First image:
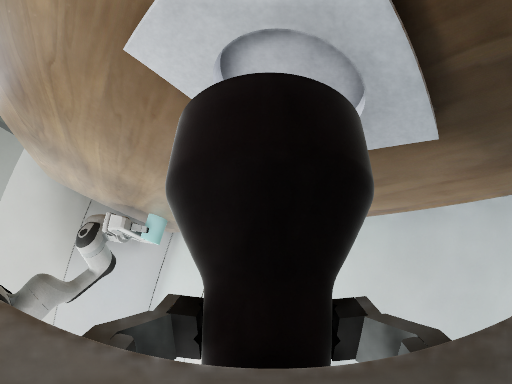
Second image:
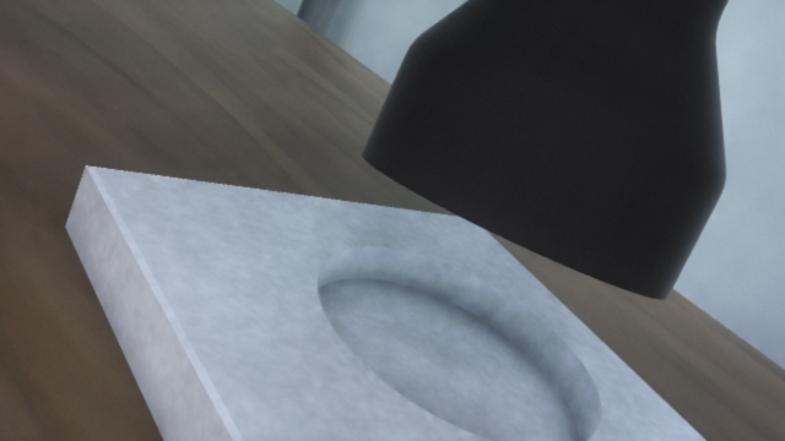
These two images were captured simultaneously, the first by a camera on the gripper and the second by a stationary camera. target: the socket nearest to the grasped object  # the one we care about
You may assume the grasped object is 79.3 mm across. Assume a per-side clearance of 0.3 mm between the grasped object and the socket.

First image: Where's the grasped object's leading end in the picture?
(269, 143)
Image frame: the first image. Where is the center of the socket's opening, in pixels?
(286, 95)
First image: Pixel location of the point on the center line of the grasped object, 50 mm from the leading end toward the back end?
(268, 261)
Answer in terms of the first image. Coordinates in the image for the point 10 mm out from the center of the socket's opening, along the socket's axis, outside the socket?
(282, 109)
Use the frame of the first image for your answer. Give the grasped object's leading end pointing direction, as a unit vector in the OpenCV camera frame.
[0.03, -0.92, 0.39]
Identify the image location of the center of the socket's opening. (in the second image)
(461, 335)
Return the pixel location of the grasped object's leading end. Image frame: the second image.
(511, 223)
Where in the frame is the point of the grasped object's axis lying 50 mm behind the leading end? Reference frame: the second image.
(604, 29)
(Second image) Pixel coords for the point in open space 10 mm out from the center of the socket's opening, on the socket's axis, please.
(479, 304)
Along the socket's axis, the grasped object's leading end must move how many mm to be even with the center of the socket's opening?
33.4 mm
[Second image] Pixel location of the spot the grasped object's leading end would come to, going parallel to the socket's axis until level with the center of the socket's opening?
(449, 331)
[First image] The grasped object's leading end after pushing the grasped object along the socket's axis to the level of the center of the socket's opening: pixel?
(285, 90)
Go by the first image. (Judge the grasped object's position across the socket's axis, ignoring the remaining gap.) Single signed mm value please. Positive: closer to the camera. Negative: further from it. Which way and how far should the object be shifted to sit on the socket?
-3.4
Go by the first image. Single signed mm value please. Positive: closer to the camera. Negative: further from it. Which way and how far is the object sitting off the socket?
3.4
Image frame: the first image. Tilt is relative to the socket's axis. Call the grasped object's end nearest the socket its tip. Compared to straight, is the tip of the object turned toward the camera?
No
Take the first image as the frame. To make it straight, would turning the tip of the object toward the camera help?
Yes
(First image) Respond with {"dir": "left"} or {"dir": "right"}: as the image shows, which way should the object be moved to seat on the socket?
{"dir": "right"}
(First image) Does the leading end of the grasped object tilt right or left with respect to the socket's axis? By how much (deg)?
left, 13.1°
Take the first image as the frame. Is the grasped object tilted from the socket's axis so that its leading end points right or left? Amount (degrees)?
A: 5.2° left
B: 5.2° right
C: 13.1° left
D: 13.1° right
C
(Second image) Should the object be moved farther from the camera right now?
Yes
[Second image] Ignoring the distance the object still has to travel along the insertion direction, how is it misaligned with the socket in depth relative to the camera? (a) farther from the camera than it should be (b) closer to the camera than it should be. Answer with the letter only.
b
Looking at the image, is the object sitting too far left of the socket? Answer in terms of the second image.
Yes
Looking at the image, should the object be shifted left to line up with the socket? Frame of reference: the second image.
No
